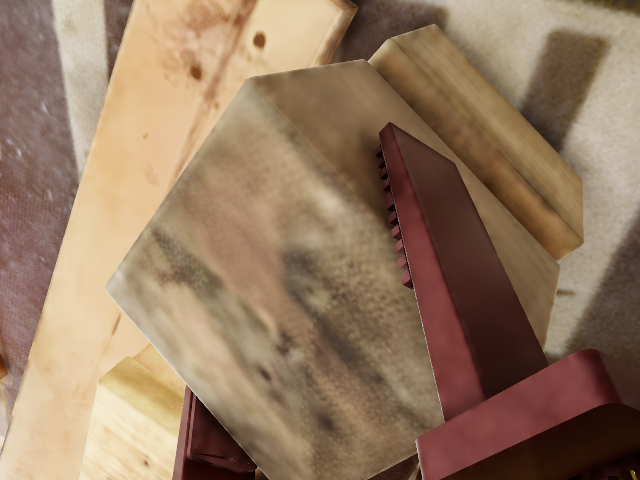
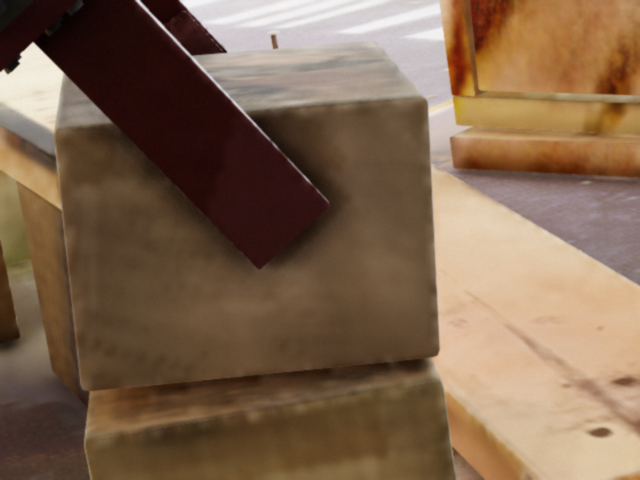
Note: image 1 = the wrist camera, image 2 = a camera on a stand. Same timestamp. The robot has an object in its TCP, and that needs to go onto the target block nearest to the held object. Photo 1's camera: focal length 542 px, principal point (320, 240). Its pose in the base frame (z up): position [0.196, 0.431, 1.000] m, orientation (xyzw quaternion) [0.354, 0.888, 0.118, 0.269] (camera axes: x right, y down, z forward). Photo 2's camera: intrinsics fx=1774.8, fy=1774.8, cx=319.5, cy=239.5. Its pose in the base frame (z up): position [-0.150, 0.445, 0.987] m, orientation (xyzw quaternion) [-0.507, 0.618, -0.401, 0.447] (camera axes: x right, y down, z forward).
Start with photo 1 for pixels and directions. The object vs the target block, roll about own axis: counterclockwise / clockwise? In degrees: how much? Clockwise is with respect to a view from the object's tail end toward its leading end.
counterclockwise, 1 degree
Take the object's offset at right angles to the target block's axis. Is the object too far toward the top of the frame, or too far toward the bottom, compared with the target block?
Too far toward the bottom
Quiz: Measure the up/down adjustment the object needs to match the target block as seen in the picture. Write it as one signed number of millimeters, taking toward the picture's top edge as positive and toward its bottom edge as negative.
+4.8 mm
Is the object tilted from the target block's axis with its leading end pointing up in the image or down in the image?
down
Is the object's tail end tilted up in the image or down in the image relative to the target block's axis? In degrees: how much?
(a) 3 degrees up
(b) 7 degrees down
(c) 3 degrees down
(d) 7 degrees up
a
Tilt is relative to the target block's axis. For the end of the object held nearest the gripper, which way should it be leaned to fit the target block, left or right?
right
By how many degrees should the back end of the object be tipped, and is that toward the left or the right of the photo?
3°, toward the right.
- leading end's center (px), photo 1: (373, 240)
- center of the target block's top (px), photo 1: (391, 223)
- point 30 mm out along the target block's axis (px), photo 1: (362, 261)
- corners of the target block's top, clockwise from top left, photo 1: (388, 35), (587, 244), (393, 367), (239, 207)
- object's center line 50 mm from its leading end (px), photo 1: (304, 304)
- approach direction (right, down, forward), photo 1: [0.39, -0.40, 0.83]
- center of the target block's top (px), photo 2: (254, 350)
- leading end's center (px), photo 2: (250, 322)
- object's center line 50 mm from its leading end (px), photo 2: (235, 135)
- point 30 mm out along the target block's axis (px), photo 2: (236, 239)
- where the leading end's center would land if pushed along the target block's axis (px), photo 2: (253, 342)
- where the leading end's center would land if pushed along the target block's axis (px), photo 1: (378, 234)
